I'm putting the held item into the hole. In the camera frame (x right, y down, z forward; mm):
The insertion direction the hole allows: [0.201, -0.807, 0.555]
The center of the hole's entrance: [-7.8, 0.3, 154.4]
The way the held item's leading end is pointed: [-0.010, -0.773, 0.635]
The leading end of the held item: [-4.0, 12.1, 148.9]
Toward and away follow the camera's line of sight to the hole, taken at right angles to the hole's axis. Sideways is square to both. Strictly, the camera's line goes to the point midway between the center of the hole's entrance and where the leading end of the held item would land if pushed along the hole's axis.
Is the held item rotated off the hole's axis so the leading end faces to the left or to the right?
left
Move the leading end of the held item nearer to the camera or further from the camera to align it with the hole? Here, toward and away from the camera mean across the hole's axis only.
nearer
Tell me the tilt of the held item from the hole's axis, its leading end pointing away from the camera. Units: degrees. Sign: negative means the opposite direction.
+7
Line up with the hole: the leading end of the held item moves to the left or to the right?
left
